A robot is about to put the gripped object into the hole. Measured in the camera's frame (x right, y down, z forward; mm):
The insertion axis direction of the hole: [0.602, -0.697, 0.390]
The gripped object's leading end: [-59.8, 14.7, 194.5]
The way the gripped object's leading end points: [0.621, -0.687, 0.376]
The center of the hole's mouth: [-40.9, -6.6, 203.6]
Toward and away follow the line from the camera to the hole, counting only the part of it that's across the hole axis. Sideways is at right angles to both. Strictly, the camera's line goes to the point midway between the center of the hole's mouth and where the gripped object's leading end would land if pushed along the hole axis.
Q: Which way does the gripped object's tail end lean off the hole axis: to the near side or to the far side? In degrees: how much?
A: Far side, 1°

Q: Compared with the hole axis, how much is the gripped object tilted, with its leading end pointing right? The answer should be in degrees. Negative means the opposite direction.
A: 1

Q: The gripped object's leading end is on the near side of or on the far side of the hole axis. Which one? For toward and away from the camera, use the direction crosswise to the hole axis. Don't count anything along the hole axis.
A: Far side
